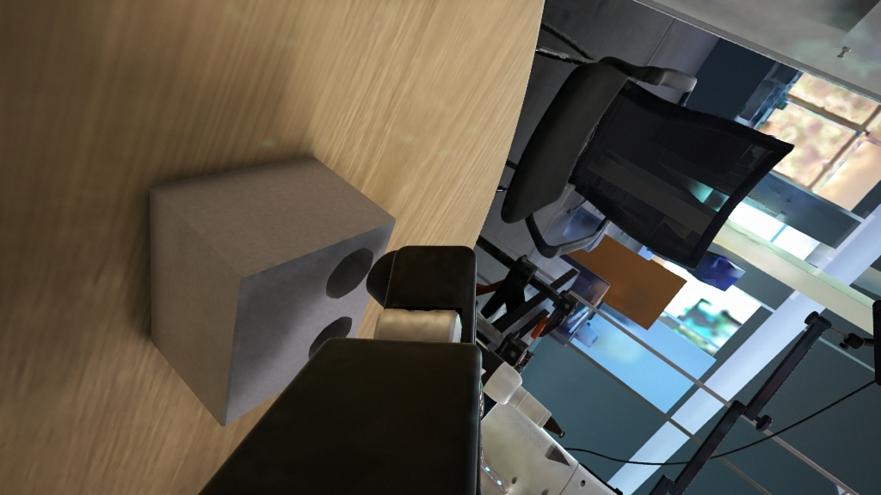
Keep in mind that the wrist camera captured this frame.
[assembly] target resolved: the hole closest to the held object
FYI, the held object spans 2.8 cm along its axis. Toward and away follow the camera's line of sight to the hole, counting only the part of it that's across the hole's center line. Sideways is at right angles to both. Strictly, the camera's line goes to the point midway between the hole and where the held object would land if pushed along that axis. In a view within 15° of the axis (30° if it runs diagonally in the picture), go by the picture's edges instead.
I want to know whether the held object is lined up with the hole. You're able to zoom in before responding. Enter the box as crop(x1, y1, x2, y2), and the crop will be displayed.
crop(270, 160, 430, 320)
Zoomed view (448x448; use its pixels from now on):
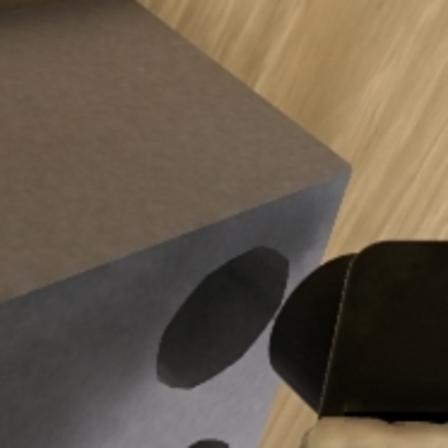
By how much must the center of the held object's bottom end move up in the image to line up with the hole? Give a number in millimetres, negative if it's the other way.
-7.2
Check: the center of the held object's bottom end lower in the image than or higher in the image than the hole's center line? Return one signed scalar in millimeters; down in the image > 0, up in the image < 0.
-7.2
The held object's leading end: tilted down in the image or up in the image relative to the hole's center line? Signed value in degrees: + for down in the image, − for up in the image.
0
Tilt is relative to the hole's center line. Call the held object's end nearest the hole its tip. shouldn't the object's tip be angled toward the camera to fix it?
yes
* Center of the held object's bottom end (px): [327, 317]
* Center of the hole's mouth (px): [224, 319]
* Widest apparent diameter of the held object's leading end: 154 px
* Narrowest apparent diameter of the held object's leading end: 86 px
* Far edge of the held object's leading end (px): [357, 345]
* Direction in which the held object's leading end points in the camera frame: [-0.70, -0.49, 0.52]
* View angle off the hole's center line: 63°
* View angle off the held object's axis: 56°
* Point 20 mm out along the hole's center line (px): [355, 431]
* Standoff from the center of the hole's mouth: 9.5 mm
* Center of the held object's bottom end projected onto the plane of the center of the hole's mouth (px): [266, 266]
